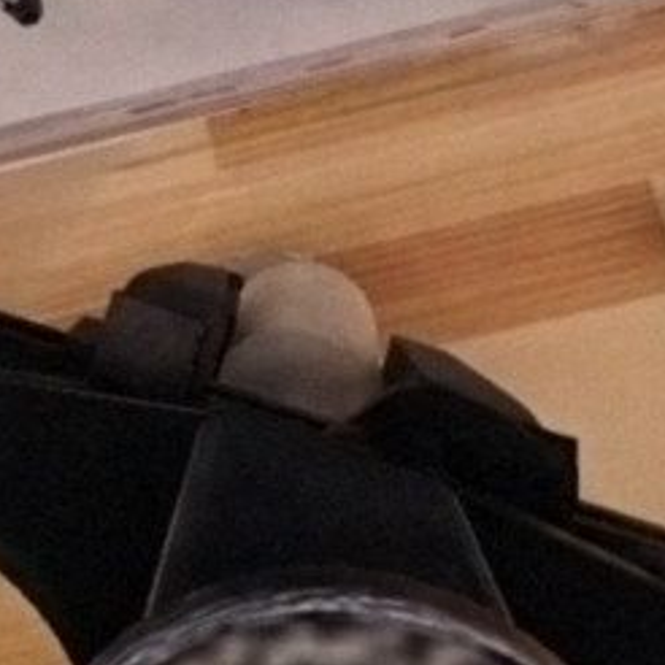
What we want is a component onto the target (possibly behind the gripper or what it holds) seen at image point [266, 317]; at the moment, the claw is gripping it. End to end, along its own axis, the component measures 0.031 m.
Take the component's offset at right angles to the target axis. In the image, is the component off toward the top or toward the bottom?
Bottom
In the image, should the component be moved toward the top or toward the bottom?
Top
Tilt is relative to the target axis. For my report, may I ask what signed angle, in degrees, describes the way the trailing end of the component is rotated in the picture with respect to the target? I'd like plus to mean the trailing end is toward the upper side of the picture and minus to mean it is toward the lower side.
-20.4°
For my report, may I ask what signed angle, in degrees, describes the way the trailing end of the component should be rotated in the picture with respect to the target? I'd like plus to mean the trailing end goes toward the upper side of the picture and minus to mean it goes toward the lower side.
+20.4°
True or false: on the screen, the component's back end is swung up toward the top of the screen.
False
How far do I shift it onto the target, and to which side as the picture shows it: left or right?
7.9 mm to the left
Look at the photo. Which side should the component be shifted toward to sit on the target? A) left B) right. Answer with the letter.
A
